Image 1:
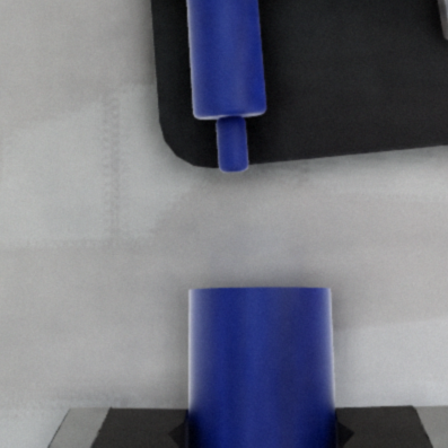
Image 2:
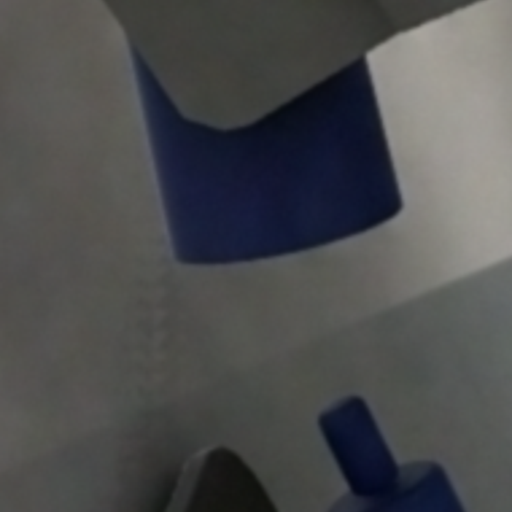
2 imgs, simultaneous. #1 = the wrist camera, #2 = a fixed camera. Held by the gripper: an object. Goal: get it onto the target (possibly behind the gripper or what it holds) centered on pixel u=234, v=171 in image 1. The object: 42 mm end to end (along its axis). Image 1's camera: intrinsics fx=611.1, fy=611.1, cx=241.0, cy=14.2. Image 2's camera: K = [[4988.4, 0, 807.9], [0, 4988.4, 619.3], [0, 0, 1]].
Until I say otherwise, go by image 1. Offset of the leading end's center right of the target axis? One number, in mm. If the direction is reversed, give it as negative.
+2.1
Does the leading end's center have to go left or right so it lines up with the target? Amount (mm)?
left, 2.1 mm
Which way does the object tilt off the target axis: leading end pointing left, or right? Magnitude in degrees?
right, 5°
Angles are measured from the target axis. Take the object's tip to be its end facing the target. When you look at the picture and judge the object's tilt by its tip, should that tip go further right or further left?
The tip should go further left.
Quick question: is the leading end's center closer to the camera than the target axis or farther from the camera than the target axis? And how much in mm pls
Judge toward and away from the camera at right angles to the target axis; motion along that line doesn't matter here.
closer, 3.8 mm
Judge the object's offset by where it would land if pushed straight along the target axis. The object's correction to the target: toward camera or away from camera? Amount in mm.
Away from camera, 3.8 mm.
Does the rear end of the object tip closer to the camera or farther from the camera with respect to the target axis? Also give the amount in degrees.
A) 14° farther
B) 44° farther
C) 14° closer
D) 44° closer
C
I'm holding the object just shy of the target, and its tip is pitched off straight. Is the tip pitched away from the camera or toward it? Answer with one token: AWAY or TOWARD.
AWAY
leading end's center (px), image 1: [259, 289]
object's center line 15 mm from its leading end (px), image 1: [262, 421]
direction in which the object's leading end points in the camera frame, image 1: [-0.01, -0.90, 0.43]
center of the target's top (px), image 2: [336, 403]
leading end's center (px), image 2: [287, 229]
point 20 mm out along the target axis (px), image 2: [223, 190]
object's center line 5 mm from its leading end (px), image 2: [273, 169]
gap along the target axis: 15.4 mm
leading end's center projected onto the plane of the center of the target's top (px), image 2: [374, 394]
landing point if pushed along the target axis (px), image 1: [249, 171]
